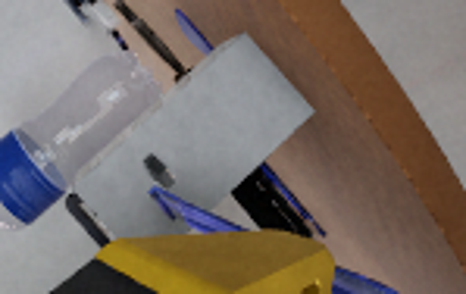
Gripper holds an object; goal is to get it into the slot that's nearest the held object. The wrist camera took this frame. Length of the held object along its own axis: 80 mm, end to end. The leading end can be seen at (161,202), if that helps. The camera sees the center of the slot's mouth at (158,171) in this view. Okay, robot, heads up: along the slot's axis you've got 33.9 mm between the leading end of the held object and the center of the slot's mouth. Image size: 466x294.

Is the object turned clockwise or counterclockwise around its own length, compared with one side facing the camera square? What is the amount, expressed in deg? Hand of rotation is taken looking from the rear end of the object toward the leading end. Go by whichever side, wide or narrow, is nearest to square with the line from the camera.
Clockwise, 22 deg

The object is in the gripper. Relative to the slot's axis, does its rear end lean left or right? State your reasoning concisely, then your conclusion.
Leading end at (161,202)
50 mm back along its center line: (289,263)
If it were straight, that would be at (182,247)
The difference has a component of 112.1 px right
At about 4.93 px/mm, that's 112.1 / 4.93 = 22.7 mm
Its rear end leans asin(22.7 / 50) = 27° that way, so its leading end points left
Answer: Right

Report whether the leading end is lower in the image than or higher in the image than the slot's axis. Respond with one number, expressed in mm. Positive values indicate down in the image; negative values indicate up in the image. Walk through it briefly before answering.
Leading end at (161,202), slot at (158,171)
Gap along the axis ≈ 33.9 mm
Pushed straight in, it lands at (153,184)
Its miss has a component of 12.3 px down in the image
Scale that way ≈ 3.09 px/mm
Offset = 12.3 / 3.09 = 4.0 mm
Answer: 4.0

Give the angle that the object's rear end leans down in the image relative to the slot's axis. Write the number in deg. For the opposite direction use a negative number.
6

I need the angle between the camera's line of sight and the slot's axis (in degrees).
8 deg

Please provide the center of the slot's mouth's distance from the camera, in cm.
20.7 cm

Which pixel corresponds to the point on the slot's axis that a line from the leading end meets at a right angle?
(168,187)
